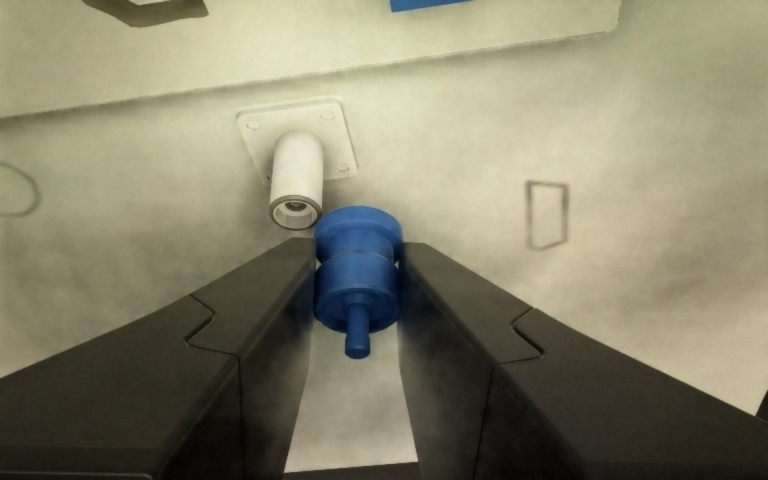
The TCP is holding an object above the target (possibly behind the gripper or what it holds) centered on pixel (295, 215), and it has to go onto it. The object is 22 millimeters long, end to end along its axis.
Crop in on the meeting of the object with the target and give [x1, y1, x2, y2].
[210, 160, 460, 410]
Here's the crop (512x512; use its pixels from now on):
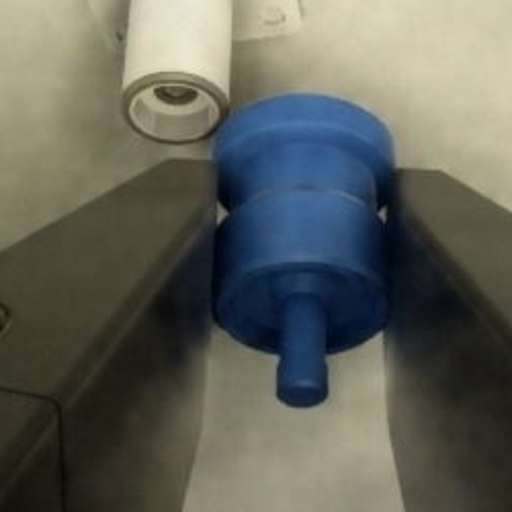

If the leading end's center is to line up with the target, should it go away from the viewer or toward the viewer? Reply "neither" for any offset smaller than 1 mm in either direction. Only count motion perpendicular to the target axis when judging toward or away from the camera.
toward

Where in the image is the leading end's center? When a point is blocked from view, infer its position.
(303, 150)

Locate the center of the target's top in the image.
(174, 113)

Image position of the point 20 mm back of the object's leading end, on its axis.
(302, 369)

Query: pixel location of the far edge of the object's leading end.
(298, 206)

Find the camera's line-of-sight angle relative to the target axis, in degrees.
50°

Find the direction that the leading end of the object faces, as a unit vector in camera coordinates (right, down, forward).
[-0.02, -0.78, 0.63]

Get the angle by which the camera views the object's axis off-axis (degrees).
51°

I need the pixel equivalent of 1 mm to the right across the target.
13.0

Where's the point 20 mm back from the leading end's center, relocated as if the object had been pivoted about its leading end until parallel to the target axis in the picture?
(303, 370)

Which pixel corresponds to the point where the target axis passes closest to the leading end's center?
(173, 127)

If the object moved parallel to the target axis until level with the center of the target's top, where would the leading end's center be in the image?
(303, 136)
